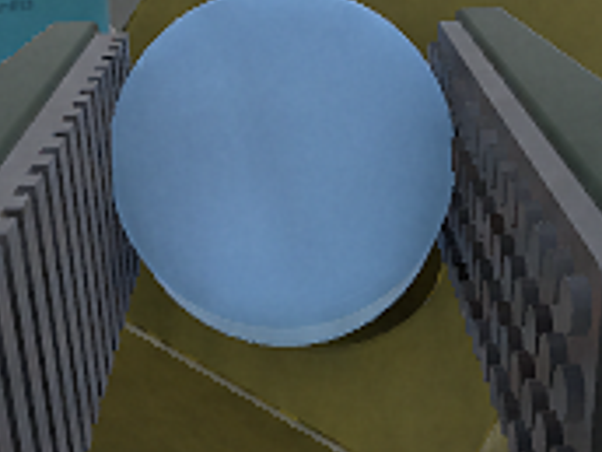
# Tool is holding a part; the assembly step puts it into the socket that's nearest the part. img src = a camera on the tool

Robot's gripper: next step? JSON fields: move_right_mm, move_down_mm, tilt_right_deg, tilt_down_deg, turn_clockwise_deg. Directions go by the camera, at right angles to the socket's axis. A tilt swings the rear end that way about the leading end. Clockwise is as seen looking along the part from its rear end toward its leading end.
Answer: {"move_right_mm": 4.5, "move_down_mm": -2.2, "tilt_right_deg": 1, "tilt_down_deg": -1, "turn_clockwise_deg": 0}
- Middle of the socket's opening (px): (325, 214)
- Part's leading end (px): (286, 195)
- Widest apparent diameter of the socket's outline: 267 px
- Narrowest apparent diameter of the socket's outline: 261 px
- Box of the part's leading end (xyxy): [134, 47, 436, 345]
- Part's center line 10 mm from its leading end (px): (284, 173)
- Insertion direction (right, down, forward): [-0.04, 0.10, 0.99]
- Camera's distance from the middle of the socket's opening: 14.2 cm
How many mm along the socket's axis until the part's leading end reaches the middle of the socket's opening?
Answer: Hard to tell from nearly end-on: probably 7 to 22 mm. A side view would help.
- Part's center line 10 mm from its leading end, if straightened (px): (285, 171)
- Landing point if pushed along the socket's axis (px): (287, 231)
